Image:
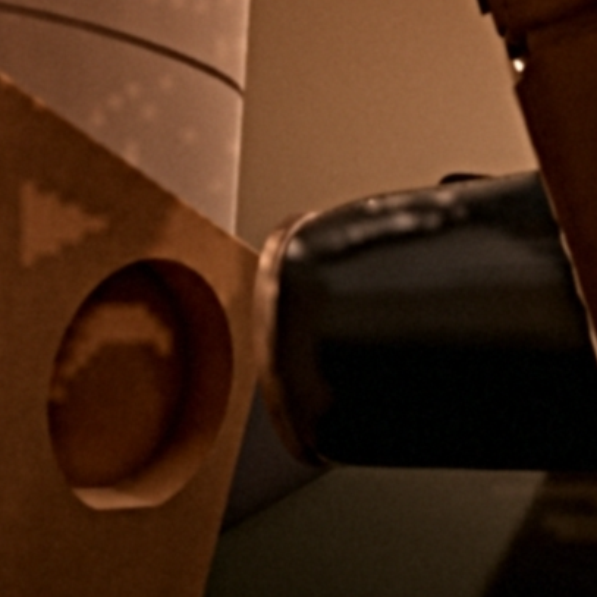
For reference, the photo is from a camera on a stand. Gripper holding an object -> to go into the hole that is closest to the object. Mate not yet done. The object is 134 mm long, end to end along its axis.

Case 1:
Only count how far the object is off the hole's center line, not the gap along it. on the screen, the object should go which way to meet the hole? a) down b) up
a
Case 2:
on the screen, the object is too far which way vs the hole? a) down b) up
b
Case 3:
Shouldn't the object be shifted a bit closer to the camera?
Yes
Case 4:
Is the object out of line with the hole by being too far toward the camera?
No
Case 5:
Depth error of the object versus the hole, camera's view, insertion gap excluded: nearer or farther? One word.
farther
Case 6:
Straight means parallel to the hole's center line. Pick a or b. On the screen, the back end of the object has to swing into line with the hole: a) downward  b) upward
a
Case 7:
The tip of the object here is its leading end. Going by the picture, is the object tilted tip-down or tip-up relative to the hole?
tip-down
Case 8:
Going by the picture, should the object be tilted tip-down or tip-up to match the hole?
tip-up
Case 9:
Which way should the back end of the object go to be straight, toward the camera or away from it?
Away from the camera, by 3°.
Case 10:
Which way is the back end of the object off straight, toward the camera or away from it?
Toward the camera, by 3°.
